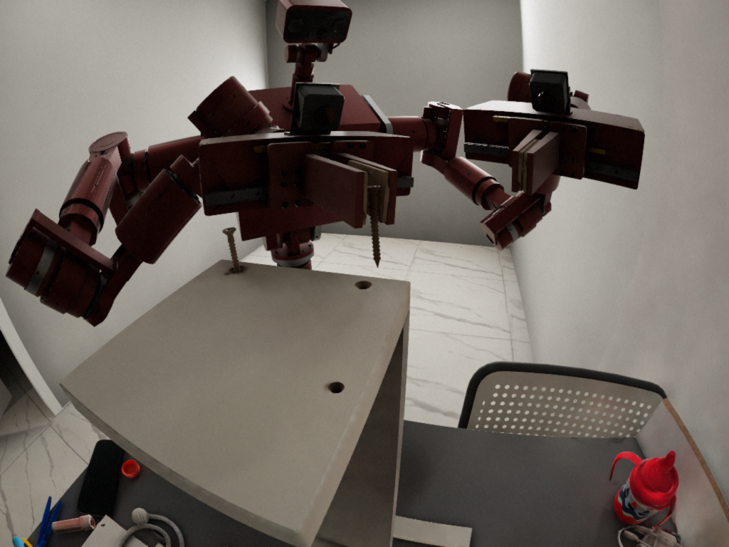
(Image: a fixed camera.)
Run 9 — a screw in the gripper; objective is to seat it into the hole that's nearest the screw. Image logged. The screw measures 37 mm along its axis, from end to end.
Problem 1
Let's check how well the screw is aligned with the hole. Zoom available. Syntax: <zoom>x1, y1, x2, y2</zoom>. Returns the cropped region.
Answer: <zoom>310, 200, 430, 320</zoom>
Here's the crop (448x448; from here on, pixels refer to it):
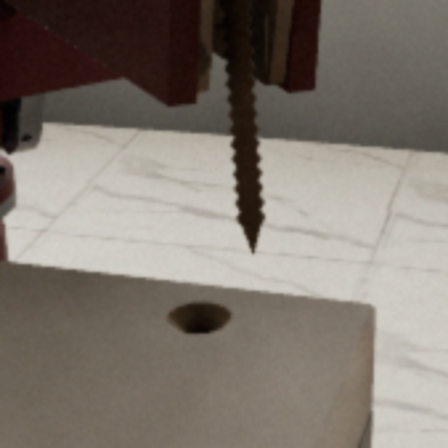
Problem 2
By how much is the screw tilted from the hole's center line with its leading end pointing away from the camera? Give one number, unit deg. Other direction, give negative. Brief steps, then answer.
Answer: If it were straight, the screw would be seen about 64° from end-on
It's seen about 70° from end-on
Its back end leans 70 - 64 = 6° away from the camera, so its leading end points towards the camera
Answer: -6
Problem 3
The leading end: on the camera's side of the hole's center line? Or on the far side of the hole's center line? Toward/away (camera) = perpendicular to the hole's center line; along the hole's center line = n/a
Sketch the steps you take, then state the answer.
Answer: Leading end at (253, 256), hole at (199, 317)
Gap along the axis ≈ 5.1 mm
Pushed straight in, it lands at (254, 293)
Its miss has a component of 22.2 px away from the camera
Scale that way ≈ 3.99 px/mm
Offset = 22.2 / 3.99 = 5.6 mm
Answer: Far side
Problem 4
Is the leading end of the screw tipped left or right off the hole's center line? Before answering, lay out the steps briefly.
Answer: Leading end at (253, 256)
30 mm back along its center line: (234, 6)
If it were straight, that would be at (248, 11)
The difference has a component of 12.4 px left
At about 8.94 px/mm, that's 12.4 / 8.94 = 1.4 mm
Its back end leans asin(1.4 / 30) = 3° that way, so its leading end points right
Answer: Right
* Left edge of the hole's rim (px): (171, 318)
